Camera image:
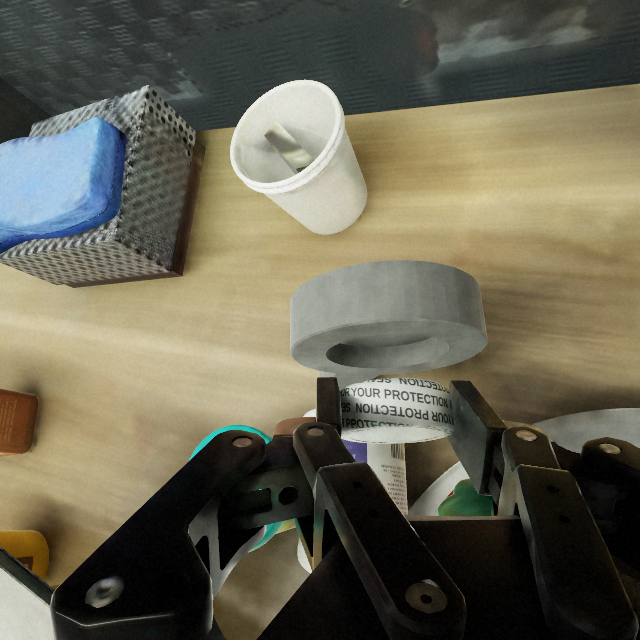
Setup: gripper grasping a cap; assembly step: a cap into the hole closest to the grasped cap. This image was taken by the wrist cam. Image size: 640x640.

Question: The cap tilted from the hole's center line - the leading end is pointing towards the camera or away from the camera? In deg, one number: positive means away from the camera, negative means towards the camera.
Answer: 3
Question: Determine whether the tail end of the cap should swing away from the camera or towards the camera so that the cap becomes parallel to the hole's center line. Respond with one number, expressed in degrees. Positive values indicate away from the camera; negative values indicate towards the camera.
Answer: 3
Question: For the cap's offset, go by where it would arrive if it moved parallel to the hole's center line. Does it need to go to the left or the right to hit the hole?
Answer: left
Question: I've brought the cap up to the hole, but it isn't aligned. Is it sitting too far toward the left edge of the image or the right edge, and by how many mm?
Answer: The right edge, 0.9 mm
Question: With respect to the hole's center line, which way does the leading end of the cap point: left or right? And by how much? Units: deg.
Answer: 0 degrees
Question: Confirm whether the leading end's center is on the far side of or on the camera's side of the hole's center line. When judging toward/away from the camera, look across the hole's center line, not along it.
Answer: camera's side
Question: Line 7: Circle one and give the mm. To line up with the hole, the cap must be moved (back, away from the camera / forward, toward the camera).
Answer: Back, away from the camera, 6.1 mm
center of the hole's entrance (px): (386, 353)
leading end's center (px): (391, 391)
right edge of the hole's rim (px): (448, 349)
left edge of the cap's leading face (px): (337, 394)
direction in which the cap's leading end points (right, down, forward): [-0.01, -0.92, 0.39]
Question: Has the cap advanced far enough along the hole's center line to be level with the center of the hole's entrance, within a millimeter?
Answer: no
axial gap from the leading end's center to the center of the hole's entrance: 15.8 mm
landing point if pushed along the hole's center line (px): (388, 348)
